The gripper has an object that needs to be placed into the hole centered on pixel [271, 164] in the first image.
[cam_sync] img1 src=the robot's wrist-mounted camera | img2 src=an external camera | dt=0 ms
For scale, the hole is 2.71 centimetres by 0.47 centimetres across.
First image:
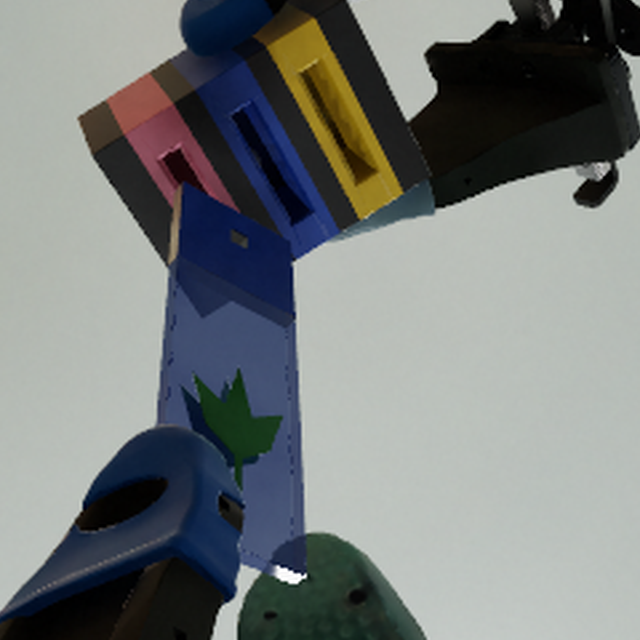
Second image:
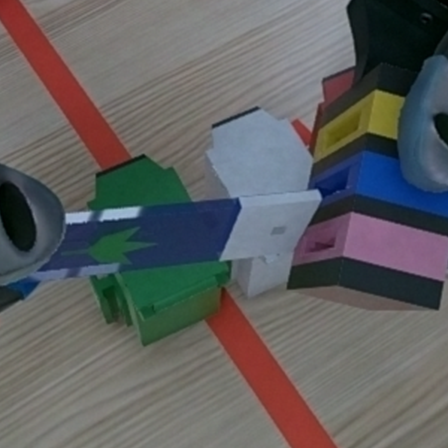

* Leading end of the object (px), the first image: (234, 217)
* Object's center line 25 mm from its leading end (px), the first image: (233, 304)
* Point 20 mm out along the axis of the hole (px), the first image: (303, 200)
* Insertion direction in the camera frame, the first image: [-0.19, -0.45, 0.87]
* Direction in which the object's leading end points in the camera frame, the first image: [0.06, -0.68, 0.73]
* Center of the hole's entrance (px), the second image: (329, 186)
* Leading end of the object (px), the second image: (305, 222)
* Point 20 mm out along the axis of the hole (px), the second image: (260, 168)
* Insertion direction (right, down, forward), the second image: [0.96, 0.24, 0.12]
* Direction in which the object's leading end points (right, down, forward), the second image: [0.96, -0.10, 0.27]
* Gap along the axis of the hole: 5.5 mm
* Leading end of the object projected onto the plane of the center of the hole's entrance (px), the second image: (324, 227)
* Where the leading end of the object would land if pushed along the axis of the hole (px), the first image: (227, 206)
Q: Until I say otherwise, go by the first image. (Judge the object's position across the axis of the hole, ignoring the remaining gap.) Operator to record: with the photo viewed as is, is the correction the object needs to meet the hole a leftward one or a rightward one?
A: Rightward
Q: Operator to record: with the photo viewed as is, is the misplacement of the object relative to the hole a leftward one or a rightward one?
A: Leftward
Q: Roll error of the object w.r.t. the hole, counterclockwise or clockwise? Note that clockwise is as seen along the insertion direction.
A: Counterclockwise
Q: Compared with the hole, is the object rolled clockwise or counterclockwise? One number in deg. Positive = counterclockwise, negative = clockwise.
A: +28
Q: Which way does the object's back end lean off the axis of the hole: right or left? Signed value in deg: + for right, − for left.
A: -14
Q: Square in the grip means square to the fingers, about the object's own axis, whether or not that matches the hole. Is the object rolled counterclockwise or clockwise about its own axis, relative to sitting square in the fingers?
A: Counterclockwise
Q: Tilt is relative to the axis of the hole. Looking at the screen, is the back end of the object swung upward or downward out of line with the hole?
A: downward
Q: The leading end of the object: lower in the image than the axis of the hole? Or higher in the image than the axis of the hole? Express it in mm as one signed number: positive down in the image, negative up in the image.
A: +8.5
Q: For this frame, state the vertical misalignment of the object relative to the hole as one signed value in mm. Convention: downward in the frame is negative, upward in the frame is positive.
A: -8.5 mm
